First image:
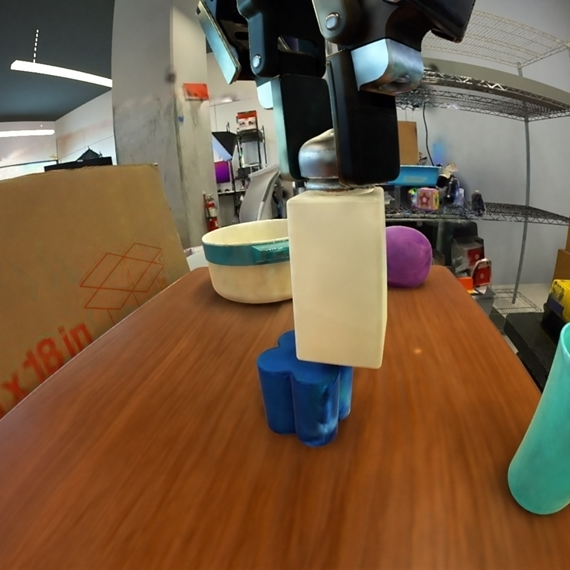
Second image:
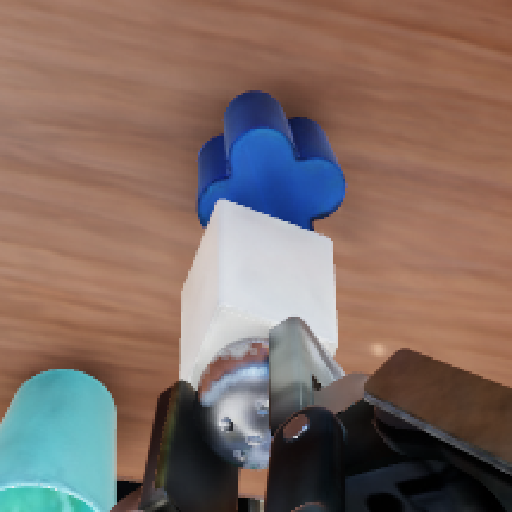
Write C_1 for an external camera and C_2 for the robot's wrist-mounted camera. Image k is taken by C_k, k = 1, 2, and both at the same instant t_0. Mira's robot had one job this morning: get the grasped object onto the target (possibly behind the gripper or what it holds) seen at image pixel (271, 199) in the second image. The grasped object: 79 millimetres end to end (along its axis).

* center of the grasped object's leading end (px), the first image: (345, 338)
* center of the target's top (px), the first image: (306, 353)
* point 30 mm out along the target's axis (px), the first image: (301, 289)
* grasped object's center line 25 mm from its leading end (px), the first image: (345, 283)
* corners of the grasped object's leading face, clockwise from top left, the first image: (319, 313), (386, 318), (380, 371), (295, 360)
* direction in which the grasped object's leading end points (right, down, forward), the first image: [0.11, 0.90, 0.43]
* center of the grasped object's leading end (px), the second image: (256, 265)
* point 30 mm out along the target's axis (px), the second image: (281, 243)
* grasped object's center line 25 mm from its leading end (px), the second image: (256, 306)
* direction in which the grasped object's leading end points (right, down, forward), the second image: [-0.01, -0.33, 0.94]
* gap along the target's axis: 8.8 mm
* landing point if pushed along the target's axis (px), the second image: (254, 251)
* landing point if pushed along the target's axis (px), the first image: (345, 355)

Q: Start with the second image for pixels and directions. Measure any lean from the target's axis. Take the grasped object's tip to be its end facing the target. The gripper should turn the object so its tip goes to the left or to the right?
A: So the tip goes to the left.

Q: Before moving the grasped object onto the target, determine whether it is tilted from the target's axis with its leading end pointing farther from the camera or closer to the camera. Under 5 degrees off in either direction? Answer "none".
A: none

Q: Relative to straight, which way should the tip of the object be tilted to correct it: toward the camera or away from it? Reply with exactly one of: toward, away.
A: toward

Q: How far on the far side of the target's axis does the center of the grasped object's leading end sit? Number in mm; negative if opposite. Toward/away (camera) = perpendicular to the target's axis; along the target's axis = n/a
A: 15.5

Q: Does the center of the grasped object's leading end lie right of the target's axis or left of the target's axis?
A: left

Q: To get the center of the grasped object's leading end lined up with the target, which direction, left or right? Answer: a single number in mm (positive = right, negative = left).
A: 7.5

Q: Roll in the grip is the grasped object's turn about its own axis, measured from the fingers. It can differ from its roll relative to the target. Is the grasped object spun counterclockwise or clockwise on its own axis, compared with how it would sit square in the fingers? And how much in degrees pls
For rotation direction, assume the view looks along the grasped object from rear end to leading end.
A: 34 degrees counterclockwise

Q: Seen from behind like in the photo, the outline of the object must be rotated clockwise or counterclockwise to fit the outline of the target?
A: clockwise

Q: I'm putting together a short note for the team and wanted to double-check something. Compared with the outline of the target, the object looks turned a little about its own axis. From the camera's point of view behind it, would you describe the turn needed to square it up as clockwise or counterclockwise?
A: Clockwise

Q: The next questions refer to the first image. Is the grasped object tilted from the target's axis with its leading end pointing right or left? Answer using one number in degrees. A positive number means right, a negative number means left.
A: 1
